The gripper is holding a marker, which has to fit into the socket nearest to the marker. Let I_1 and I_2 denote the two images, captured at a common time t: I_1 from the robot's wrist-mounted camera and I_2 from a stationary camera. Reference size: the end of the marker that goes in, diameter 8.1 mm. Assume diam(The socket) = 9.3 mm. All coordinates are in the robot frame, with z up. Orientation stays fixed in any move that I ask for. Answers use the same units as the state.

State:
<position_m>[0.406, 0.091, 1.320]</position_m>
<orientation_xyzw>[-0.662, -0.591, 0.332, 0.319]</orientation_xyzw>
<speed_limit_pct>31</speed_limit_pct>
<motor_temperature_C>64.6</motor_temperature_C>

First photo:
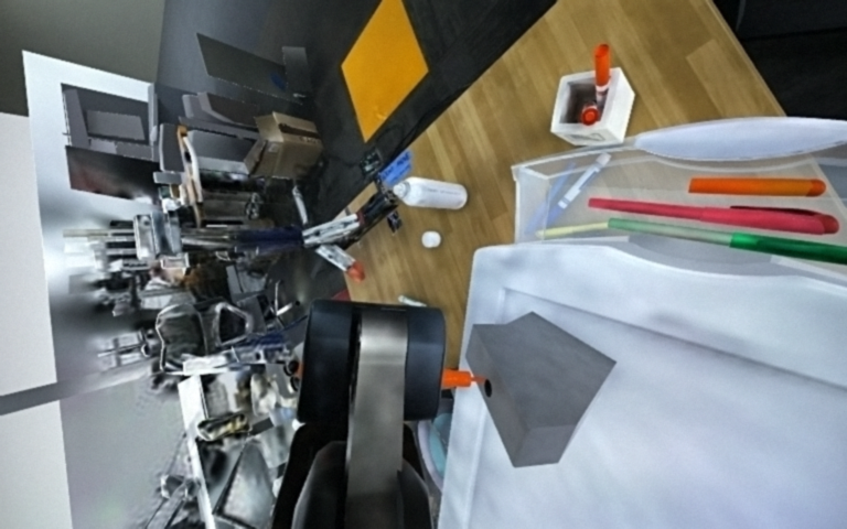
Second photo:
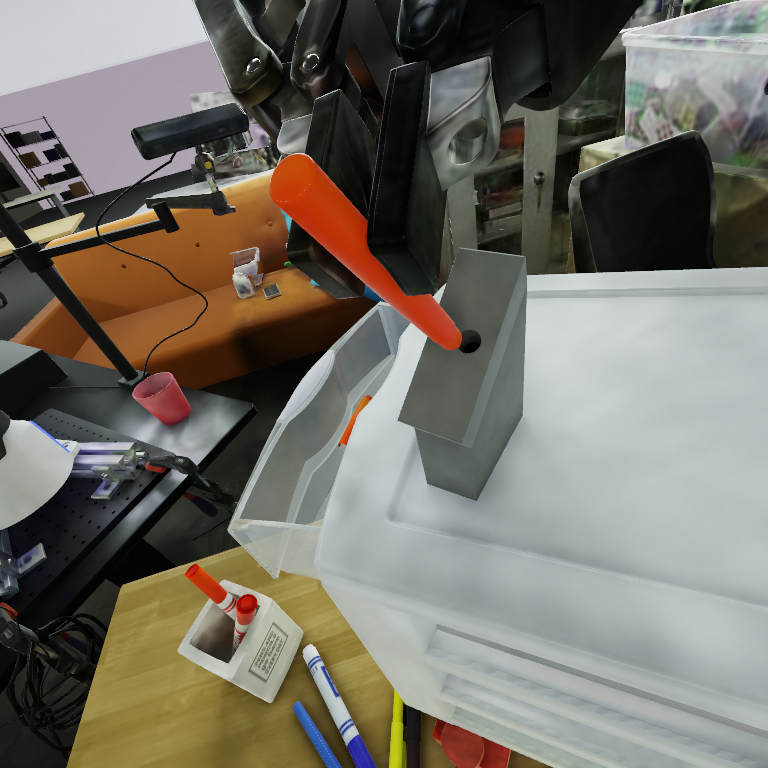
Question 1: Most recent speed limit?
31%
